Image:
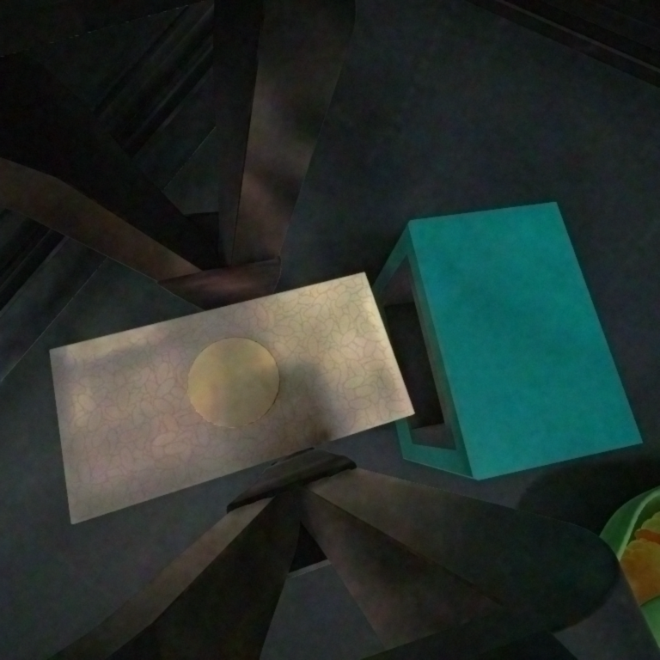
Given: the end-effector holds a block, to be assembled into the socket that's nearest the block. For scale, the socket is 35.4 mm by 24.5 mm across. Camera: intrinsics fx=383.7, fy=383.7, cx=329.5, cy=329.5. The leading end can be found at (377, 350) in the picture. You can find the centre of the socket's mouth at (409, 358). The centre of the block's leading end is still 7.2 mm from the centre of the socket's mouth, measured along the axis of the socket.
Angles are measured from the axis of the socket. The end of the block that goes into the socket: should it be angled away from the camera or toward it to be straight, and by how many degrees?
Toward the camera, 2°
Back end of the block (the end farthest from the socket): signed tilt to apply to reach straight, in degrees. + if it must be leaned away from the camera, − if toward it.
2°
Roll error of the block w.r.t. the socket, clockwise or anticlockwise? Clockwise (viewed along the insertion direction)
Anticlockwise
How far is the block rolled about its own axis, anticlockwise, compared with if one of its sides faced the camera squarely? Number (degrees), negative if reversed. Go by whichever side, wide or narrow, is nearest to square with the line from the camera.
9
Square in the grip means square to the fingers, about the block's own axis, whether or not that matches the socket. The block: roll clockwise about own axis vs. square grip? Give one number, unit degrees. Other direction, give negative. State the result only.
-1
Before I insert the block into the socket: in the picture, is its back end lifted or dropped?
Dropped
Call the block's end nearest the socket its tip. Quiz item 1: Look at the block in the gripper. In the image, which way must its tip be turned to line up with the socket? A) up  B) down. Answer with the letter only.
B
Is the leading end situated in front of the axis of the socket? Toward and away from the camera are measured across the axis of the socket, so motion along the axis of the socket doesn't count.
No
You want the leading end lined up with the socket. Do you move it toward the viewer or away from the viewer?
Toward
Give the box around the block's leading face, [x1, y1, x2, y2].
[350, 271, 415, 419]
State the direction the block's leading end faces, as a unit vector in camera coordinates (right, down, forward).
[0.95, -0.26, 0.17]
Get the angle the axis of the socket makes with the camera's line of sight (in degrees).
71°
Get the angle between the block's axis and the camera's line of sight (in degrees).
74°
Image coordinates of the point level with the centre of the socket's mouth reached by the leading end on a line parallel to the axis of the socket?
(404, 346)
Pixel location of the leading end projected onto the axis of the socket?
(382, 363)
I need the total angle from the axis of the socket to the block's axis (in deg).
6°
